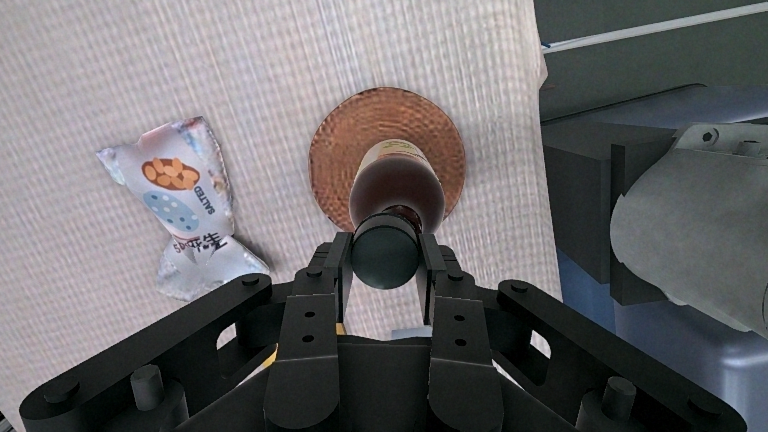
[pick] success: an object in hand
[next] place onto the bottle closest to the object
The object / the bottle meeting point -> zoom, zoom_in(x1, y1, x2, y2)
zoom_in(310, 160, 460, 310)
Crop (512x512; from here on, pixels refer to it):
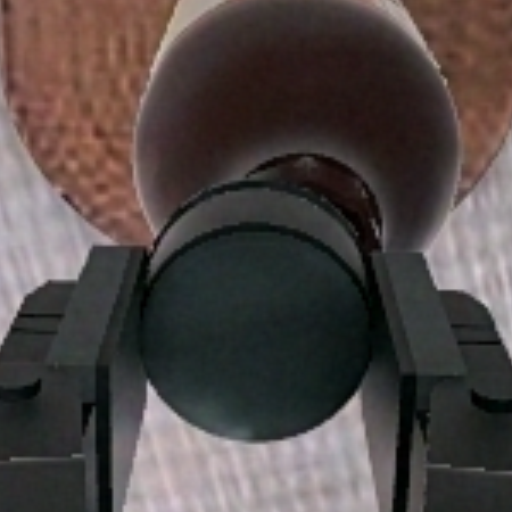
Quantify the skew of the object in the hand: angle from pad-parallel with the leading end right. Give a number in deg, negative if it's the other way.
0.5
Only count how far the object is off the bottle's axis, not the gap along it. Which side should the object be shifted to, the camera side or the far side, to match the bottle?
The far side, 2.6 mm.
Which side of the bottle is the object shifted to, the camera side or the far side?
The camera side, 2.6 mm.
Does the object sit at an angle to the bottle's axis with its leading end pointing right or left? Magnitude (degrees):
right, 0.2 degrees
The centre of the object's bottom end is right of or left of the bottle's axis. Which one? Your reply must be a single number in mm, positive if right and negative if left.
-6.5
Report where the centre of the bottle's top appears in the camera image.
(303, 257)
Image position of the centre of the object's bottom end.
(257, 284)
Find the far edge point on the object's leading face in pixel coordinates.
(260, 385)
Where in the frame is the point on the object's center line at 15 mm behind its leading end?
(255, 331)
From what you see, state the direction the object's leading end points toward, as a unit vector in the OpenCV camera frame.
[0.02, -0.31, 0.95]
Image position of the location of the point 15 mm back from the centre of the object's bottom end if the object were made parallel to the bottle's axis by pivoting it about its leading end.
(256, 330)
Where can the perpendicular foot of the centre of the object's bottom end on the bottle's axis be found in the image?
(306, 301)
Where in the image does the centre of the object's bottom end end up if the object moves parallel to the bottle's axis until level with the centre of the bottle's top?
(258, 242)
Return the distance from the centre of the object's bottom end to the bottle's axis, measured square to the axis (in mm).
7.0 mm
